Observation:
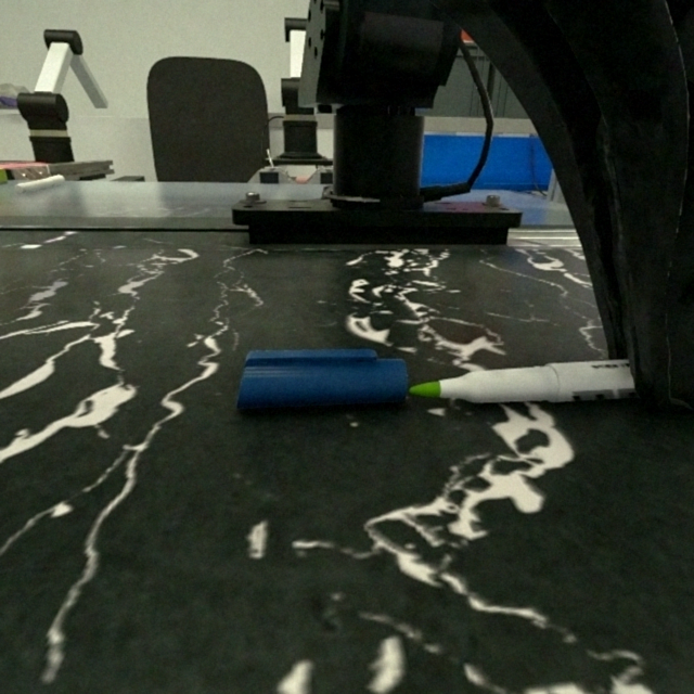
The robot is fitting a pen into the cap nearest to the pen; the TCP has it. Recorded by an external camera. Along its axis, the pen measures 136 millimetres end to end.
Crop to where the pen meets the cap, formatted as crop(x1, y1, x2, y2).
crop(370, 320, 530, 480)
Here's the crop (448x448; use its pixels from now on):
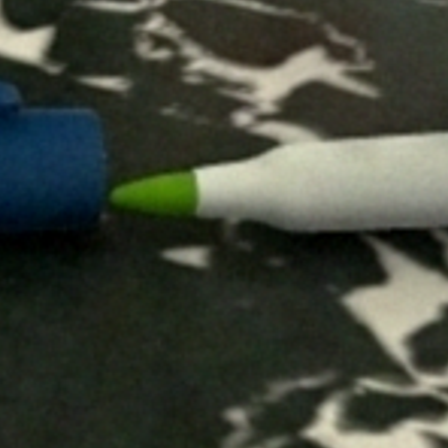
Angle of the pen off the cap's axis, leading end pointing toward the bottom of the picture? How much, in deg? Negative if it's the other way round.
2
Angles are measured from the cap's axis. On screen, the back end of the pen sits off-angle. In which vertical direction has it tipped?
Up
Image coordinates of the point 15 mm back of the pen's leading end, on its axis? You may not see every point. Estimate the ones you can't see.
[271, 188]
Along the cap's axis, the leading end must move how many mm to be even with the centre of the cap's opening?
1.3 mm
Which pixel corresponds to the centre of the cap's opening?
[91, 167]
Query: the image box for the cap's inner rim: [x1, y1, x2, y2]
[80, 116, 103, 219]
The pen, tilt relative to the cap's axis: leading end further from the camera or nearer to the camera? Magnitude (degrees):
0°
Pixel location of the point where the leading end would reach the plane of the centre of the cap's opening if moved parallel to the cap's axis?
[96, 198]
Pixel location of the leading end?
[110, 197]
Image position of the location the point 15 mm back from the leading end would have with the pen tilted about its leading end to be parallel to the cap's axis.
[271, 193]
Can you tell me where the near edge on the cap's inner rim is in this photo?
[103, 166]
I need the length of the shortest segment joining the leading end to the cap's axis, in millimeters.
3.0
